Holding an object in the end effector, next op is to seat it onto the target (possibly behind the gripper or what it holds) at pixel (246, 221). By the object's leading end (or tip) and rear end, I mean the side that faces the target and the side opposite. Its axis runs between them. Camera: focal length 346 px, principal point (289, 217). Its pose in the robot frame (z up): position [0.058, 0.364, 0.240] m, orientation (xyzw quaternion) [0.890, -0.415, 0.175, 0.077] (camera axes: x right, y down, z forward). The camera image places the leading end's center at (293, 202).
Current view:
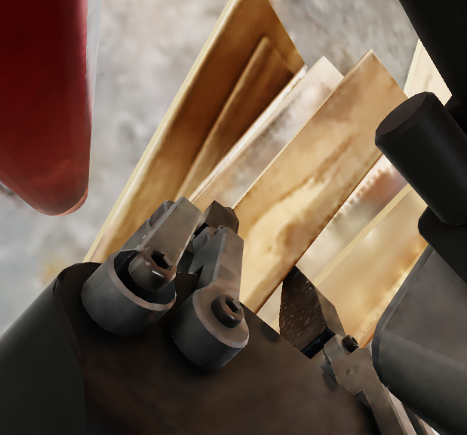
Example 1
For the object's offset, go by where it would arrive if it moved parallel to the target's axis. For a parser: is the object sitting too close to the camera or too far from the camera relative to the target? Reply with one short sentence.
It is too far from the camera.
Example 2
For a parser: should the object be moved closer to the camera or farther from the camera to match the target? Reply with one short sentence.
It should be moved closer to the camera.
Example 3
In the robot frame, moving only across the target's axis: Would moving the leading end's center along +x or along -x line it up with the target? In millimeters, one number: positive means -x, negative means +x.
22
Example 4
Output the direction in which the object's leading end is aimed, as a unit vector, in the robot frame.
[-0.03, 0.00, -1.00]
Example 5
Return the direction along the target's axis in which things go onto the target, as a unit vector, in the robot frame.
[0.00, 0.00, -1.00]
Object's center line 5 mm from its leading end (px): (297, 201)
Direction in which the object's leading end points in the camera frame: [-0.39, 0.04, 0.92]
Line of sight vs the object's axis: 24°
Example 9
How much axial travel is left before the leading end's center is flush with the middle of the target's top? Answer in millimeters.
Unclear when looking along the axis: roughly 0 to 15 mm. A look from the side would settle it.
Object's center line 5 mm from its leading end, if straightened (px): (296, 201)
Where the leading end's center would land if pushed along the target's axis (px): (285, 203)
